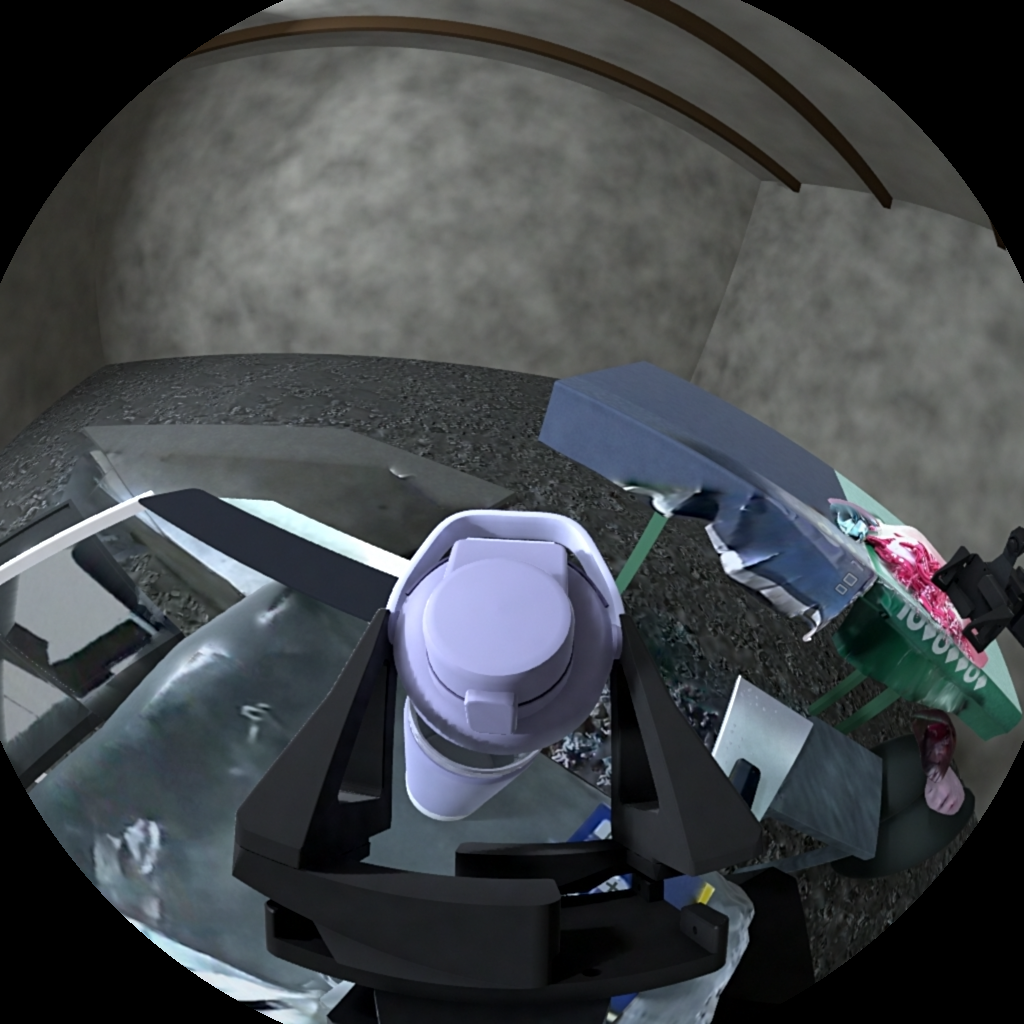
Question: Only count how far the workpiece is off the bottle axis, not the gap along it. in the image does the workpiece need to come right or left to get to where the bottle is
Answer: left

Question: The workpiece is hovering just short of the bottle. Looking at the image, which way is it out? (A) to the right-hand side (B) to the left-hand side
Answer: A

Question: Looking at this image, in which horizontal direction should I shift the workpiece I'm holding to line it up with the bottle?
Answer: To the left.

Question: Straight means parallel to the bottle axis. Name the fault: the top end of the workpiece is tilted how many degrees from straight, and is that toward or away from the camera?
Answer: 5 degrees toward the camera

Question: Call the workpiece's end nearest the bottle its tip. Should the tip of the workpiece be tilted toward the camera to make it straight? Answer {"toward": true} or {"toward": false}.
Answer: {"toward": true}

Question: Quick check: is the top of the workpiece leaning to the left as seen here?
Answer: Yes.

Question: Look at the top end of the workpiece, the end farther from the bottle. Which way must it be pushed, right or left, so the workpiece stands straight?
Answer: Right

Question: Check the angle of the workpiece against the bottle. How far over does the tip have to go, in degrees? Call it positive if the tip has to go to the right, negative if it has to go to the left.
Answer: -12°
